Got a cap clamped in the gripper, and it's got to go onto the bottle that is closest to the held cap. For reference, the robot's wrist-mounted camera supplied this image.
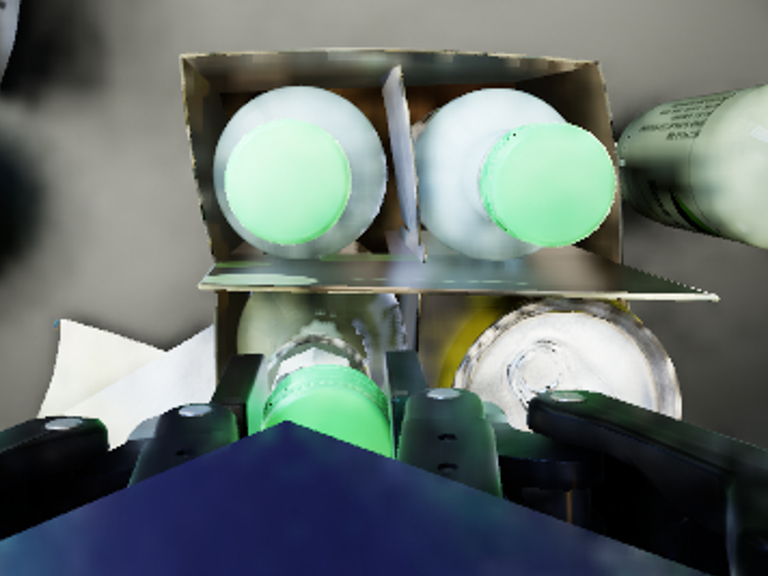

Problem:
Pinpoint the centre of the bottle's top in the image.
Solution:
x=314, y=409
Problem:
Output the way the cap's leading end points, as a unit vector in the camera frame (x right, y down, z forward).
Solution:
[-0.03, -0.11, 0.99]
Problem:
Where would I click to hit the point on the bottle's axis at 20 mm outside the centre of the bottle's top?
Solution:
x=310, y=439
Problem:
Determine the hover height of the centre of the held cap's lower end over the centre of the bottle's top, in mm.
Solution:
12.8 mm
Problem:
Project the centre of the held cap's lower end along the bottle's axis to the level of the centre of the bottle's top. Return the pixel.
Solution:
x=328, y=408
